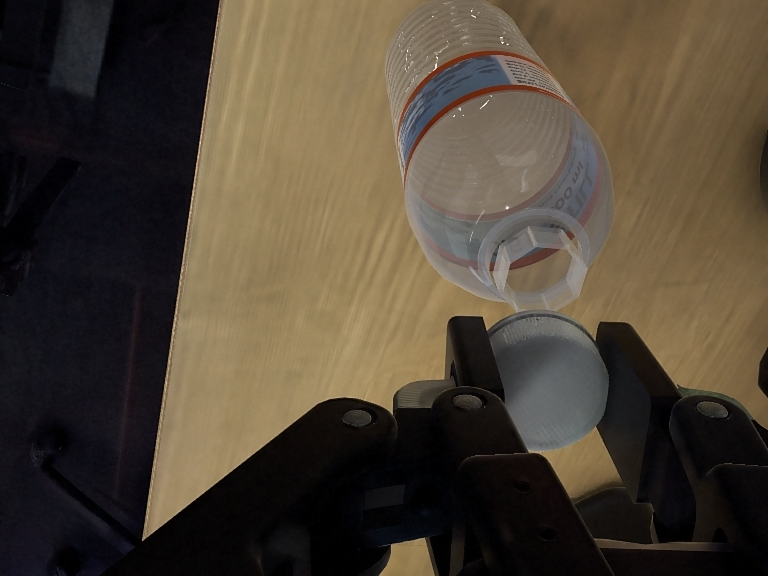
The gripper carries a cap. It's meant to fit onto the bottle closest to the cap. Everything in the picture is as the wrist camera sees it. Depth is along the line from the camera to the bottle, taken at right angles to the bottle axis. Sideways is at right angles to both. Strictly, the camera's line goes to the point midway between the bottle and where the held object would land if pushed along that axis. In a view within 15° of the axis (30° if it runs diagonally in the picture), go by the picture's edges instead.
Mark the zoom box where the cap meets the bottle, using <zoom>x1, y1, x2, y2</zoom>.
<zoom>380, 200, 650, 470</zoom>
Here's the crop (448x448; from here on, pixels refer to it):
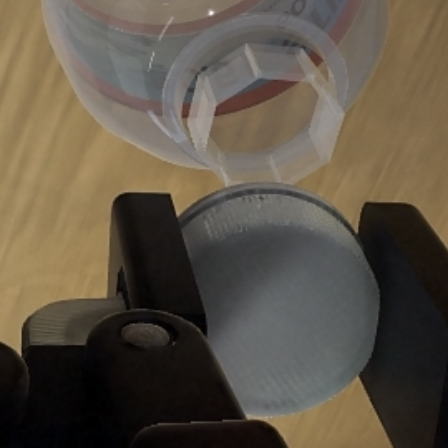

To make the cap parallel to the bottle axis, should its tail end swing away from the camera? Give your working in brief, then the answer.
Leading end at (256, 281)
10 mm back along its center line: (269, 316)
If it were straight, that would be at (273, 331)
The difference has a component of 14.3 px toward the camera
At about 5.84 px/mm, that's 14.3 / 5.84 = 2.4 mm
Its tail end leans asin(2.4 / 10) = 14° that way, so its leading end points away from the camera
So: yes

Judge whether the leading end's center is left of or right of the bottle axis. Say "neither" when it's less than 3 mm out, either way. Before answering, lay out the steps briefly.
Leading end at (256, 281), bottle at (270, 132)
Gap along the axis ≈ 36.2 mm
Pushed straight on, it lands at (207, 134)
Its miss has a component of 59.8 px left
Scale that way ≈ 6.45 px/mm
Offset = 59.8 / 6.45 = 9.3 mm
So: left
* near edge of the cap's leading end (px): (219, 188)
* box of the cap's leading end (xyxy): [147, 180, 365, 377]
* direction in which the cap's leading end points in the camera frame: [0.02, -0.34, 0.94]
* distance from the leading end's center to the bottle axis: 10.0 mm
